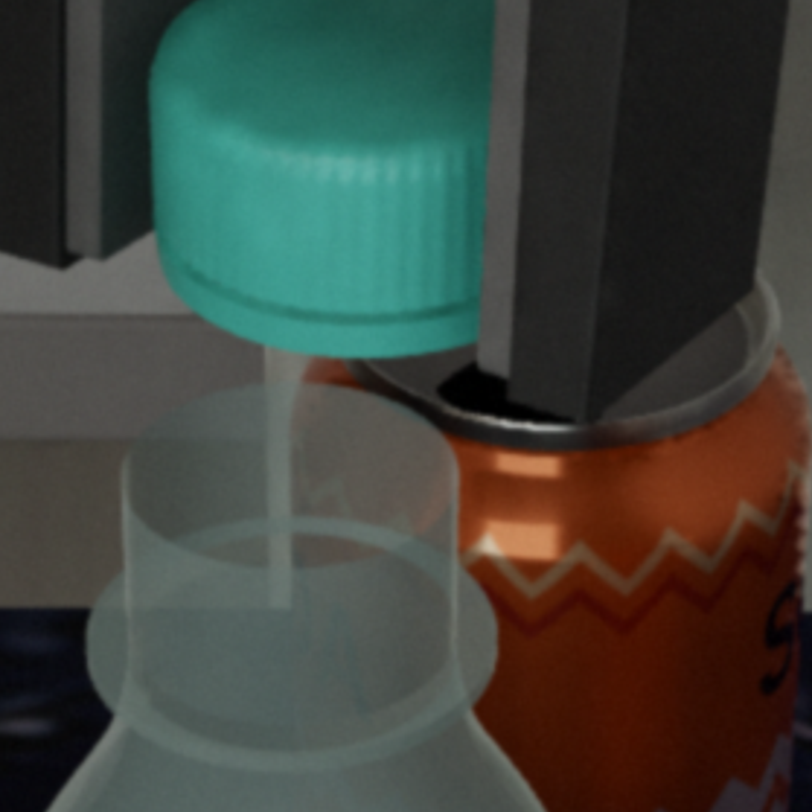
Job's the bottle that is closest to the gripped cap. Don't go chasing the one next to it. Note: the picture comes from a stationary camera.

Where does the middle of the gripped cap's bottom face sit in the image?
(375, 237)

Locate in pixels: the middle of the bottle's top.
(292, 626)

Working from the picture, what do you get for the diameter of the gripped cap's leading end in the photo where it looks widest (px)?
434 px

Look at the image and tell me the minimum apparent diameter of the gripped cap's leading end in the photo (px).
231 px

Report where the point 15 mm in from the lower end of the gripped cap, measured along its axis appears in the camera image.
(367, 68)

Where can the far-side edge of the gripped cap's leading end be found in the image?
(372, 126)

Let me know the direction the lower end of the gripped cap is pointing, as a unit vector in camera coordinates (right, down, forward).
[-0.01, 0.81, 0.59]

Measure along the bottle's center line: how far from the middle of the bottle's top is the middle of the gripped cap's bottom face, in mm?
28.2 mm

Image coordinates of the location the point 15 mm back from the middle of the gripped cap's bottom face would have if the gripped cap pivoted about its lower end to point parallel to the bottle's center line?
(375, 65)

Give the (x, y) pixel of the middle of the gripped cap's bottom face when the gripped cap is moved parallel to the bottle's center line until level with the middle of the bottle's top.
(375, 538)

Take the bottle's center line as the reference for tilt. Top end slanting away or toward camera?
toward

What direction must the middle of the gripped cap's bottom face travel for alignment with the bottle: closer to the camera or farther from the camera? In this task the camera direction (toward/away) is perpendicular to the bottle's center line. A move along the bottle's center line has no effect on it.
closer

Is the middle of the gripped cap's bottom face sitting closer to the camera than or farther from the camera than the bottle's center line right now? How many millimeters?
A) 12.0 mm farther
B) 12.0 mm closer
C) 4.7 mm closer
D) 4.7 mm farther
A

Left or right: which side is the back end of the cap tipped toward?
Left

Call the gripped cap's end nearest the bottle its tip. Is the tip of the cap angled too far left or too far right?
Too far right
